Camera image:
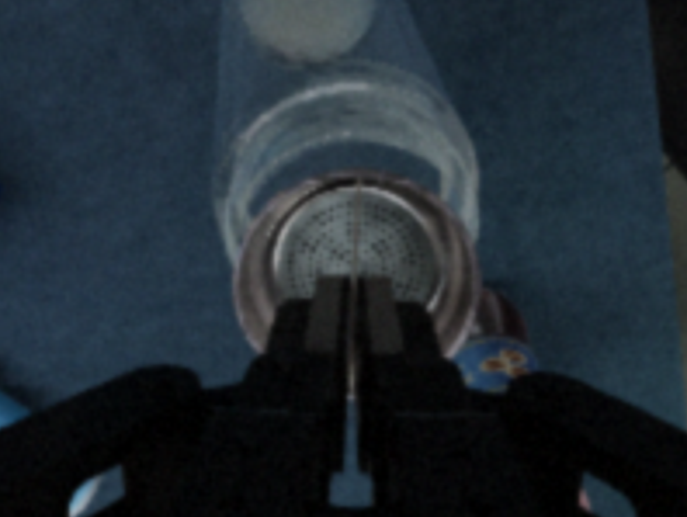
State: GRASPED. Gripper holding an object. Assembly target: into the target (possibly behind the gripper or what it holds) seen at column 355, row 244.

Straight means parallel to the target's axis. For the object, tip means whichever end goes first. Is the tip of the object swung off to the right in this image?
Yes.
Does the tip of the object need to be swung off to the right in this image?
No.
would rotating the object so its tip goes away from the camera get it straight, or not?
no
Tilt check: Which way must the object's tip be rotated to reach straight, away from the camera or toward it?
The tip must be rotated 17° toward the camera.
